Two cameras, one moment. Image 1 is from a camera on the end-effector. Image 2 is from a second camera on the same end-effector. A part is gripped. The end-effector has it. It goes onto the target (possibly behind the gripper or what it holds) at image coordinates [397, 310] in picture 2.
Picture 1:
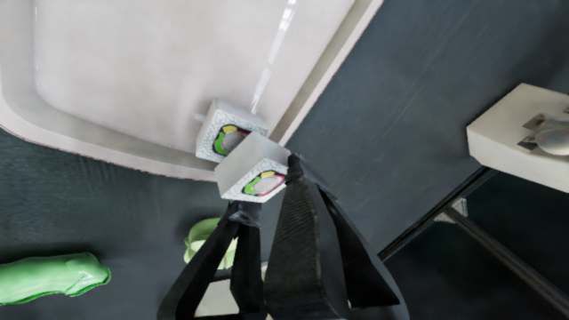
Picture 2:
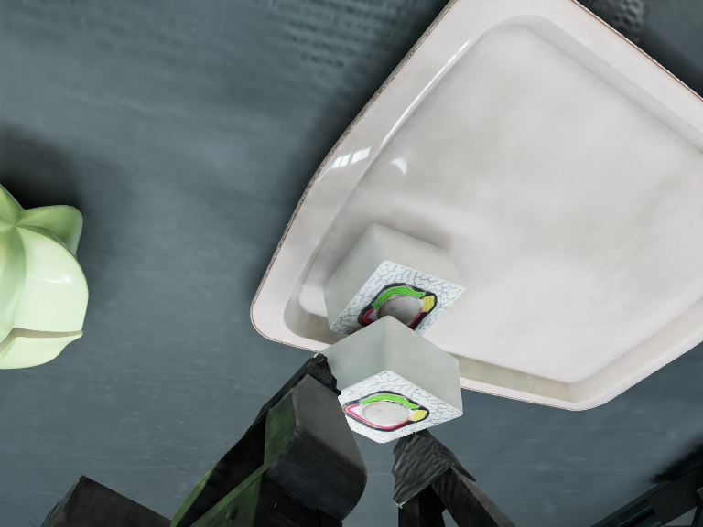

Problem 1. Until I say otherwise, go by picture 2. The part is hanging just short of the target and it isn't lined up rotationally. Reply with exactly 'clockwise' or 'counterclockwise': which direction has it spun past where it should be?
clockwise
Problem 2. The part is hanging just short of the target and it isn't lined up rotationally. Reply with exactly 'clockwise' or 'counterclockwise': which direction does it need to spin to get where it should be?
counterclockwise
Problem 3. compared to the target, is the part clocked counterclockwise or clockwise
clockwise
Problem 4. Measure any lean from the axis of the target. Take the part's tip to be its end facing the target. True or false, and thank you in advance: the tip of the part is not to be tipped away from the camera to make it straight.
False
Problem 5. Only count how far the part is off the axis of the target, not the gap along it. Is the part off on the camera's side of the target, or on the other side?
the other side
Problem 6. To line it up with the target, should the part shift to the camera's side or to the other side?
the camera's side
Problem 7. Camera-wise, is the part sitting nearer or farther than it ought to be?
farther
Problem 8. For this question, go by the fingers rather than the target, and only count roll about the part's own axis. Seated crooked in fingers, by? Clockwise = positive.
+4.7°
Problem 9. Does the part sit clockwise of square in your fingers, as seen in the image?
Yes
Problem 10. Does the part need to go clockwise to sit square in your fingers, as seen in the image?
No
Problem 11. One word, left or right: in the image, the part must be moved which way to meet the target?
right
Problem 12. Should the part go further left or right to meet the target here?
right
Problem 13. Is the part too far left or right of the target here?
left
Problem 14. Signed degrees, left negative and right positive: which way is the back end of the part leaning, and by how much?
-14.3°
